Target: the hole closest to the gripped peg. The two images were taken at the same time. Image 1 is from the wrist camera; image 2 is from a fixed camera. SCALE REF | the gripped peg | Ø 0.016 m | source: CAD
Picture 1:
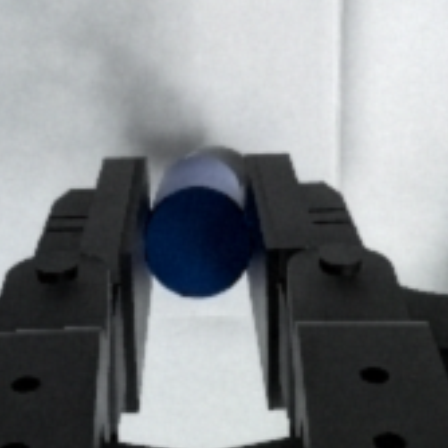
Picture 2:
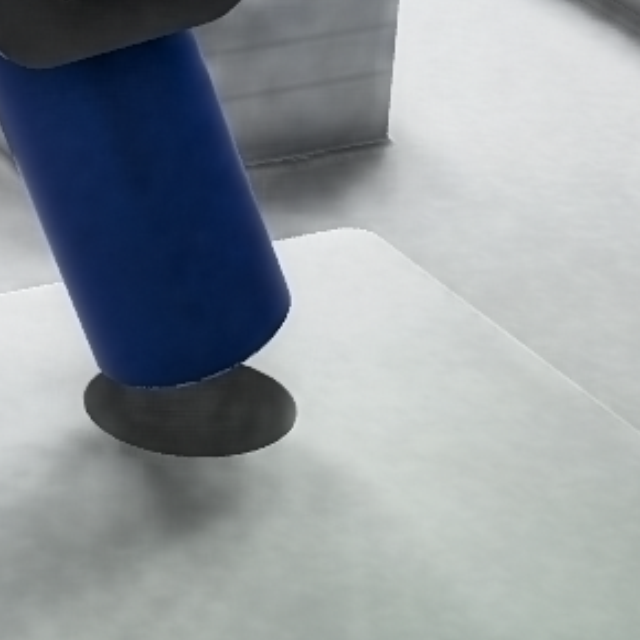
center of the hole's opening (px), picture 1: (216, 184)
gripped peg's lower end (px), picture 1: (199, 196)
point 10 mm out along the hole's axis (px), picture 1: (211, 209)
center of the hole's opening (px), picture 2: (190, 403)
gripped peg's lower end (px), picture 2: (194, 330)
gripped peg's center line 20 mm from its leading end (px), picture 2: (111, 117)
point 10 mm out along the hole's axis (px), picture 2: (197, 291)
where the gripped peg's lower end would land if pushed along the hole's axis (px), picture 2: (187, 421)
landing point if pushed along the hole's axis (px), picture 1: (203, 177)
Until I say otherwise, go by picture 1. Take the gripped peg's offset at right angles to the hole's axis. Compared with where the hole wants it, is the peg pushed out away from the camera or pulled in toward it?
Pulled in
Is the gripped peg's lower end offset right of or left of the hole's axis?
left
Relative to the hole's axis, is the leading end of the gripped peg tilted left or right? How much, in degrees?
left, 2°
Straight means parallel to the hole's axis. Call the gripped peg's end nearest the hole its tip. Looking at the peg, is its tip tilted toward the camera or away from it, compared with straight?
away
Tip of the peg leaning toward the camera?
No
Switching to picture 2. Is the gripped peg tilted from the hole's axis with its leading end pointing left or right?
right
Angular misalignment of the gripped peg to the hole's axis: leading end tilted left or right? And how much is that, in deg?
right, 21°
